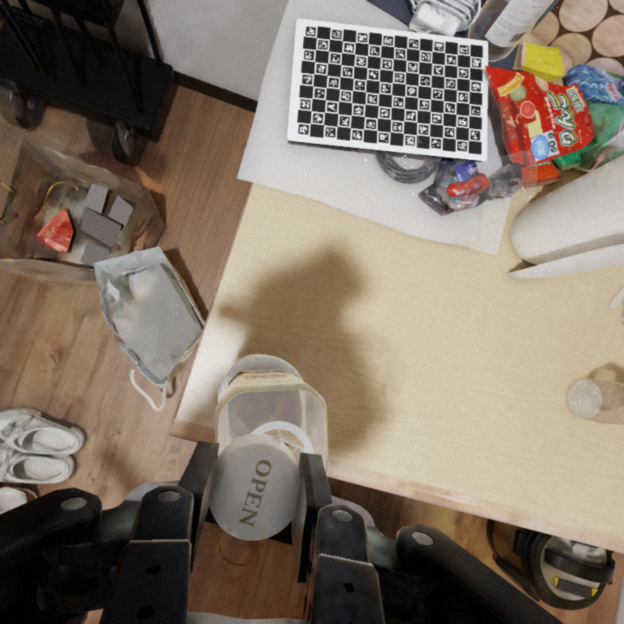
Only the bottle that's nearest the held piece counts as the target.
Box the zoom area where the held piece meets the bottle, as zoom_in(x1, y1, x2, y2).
zoom_in(150, 380, 340, 570)
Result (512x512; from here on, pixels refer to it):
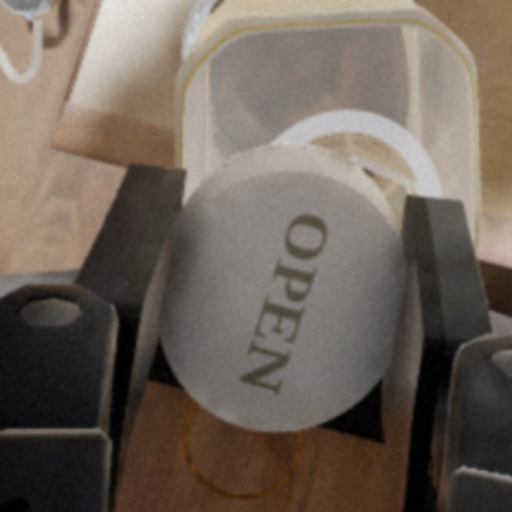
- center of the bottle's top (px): (352, 245)
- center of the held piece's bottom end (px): (284, 260)
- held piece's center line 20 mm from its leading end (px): (284, 301)
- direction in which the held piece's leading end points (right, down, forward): [-0.13, 0.15, 0.98]
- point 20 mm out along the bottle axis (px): (364, 290)
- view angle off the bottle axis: 16.5°
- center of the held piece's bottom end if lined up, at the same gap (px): (358, 270)
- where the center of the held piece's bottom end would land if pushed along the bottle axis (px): (283, 236)
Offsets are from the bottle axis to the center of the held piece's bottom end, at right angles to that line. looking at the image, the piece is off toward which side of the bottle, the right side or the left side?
the left side
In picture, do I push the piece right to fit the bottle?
Yes
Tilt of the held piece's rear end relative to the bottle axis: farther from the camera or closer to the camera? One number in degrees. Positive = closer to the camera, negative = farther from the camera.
3.6
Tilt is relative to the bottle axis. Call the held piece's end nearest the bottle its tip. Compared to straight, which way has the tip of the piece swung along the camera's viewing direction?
Away from the camera
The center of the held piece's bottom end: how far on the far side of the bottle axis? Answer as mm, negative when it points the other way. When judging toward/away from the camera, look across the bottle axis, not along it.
-3.4
